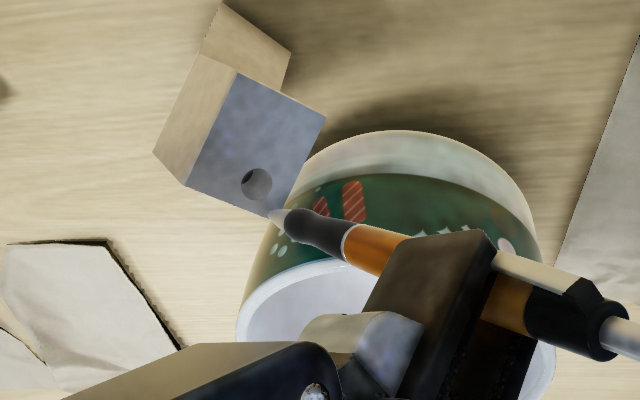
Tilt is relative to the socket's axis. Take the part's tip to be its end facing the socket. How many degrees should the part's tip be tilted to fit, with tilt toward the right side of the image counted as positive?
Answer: 5°
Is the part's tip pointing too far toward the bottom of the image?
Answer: Yes
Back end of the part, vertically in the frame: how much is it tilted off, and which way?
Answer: 9°, up
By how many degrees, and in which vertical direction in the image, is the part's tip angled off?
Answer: 9° down
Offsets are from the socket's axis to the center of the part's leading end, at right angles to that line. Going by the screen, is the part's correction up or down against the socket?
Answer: The correction is up on the screen.
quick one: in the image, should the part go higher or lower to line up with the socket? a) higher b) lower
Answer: a
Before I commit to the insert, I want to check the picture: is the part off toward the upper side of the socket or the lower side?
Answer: It's off toward the lower side in the picture.
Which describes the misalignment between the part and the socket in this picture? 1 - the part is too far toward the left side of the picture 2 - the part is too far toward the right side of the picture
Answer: 2
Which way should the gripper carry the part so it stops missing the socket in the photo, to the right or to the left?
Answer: It should carry it to the left.
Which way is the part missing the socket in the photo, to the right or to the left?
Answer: It's missing it to the right.
